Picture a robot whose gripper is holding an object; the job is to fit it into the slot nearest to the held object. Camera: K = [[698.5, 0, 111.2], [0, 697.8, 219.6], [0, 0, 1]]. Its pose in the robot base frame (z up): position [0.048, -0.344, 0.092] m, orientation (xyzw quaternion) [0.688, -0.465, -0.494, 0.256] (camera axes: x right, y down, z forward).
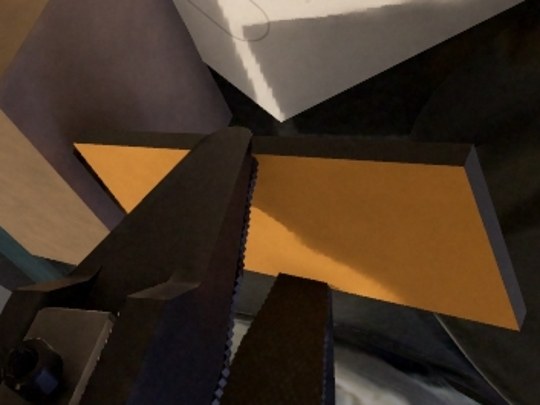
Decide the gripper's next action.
Tilt the object's rear end 8° farther from the camera, pivoting on its leading end. Roll it 4° counterclockwise, as seen from its rear end. Move the object 5.1 mm farther from the camera. Then push it straight in.
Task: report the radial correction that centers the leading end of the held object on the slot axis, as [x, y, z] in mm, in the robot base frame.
[-3.8, -2.6, -2.3]
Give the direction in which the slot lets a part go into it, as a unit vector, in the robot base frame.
[-0.56, 0.83, 0.00]
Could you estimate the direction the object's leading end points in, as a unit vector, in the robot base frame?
[-0.65, 0.75, -0.07]
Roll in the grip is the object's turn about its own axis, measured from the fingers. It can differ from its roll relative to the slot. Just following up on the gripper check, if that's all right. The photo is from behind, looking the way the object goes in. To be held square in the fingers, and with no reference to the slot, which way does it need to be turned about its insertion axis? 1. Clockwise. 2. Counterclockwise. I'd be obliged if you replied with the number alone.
1
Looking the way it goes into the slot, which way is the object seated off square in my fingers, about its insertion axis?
Counterclockwise
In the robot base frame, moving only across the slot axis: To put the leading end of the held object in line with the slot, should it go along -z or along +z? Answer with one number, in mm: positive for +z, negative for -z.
-2.3
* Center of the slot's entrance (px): (119, 195)
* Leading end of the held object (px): (119, 193)
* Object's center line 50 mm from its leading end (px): (399, 235)
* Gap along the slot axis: 3.8 mm
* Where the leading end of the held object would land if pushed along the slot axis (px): (102, 190)
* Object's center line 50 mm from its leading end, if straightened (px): (417, 239)
